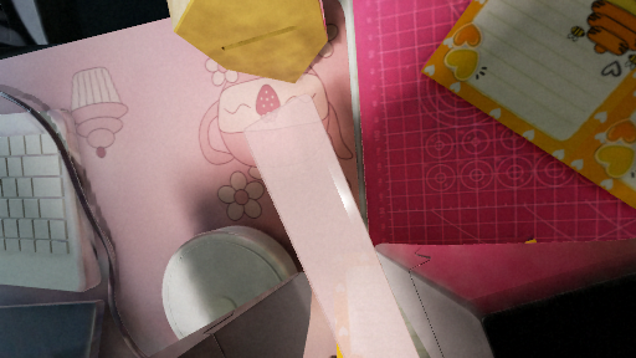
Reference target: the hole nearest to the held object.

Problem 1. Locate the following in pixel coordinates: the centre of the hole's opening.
(260, 37)
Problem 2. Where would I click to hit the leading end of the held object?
(272, 112)
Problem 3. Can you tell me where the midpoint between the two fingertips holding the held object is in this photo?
(345, 265)
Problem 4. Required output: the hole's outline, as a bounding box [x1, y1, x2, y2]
[221, 25, 301, 50]
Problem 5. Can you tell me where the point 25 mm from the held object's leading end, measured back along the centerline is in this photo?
(297, 169)
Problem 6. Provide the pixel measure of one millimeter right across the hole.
2.4
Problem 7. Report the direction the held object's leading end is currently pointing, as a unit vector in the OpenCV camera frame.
[-0.39, -0.92, -0.09]
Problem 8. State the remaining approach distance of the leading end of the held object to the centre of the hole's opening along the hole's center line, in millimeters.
32.5 mm
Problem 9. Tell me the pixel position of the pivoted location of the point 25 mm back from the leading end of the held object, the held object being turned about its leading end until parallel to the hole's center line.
(283, 173)
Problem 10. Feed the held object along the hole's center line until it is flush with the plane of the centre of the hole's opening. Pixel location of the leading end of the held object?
(257, 28)
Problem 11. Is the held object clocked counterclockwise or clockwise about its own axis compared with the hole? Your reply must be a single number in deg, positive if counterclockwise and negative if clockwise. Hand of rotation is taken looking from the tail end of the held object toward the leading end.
12.2
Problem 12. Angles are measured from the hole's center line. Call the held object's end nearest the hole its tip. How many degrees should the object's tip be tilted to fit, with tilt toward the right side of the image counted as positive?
13.7°
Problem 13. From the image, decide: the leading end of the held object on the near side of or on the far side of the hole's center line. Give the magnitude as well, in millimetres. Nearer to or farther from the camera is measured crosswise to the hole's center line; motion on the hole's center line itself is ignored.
5.6 mm to the near side
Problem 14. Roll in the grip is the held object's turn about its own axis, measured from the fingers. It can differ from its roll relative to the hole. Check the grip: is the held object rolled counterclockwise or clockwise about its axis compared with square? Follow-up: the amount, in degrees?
15.6° counterclockwise
